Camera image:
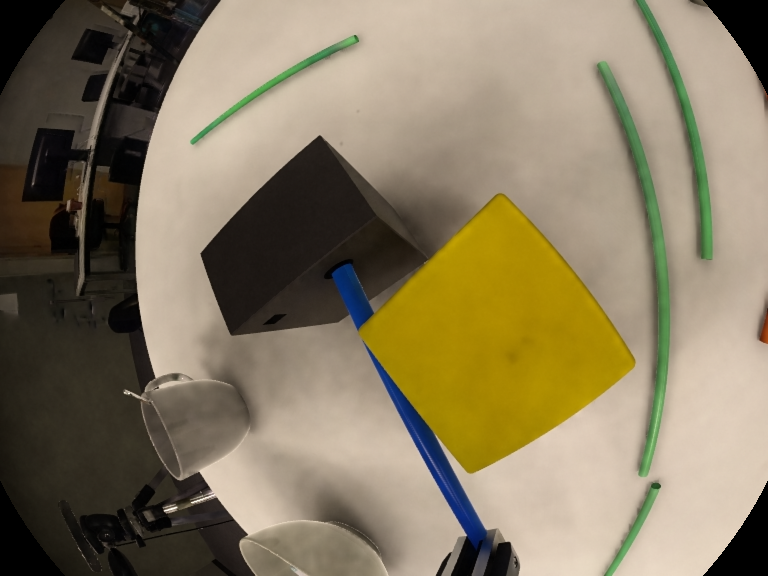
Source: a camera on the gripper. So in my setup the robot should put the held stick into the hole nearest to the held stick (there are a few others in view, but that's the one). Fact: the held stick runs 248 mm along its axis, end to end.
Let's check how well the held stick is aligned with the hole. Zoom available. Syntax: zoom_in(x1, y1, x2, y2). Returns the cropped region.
zoom_in(300, 250, 410, 360)
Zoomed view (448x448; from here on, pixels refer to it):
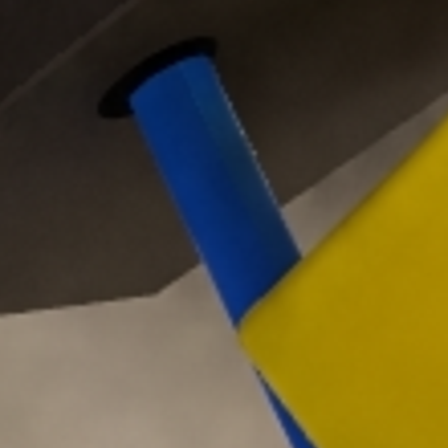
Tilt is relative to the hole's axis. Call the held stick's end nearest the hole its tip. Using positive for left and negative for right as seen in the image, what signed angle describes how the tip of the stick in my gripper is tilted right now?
-5°
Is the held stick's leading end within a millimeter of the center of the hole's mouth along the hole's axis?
Yes
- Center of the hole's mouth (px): [157, 78]
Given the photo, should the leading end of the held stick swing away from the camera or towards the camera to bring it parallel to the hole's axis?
Away
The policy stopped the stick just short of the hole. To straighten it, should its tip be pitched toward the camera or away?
Its tip should be pitched away from the camera.
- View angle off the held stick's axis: 75°
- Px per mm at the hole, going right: 11.3
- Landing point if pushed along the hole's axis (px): [164, 73]
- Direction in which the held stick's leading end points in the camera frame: [-0.45, -0.88, 0.14]
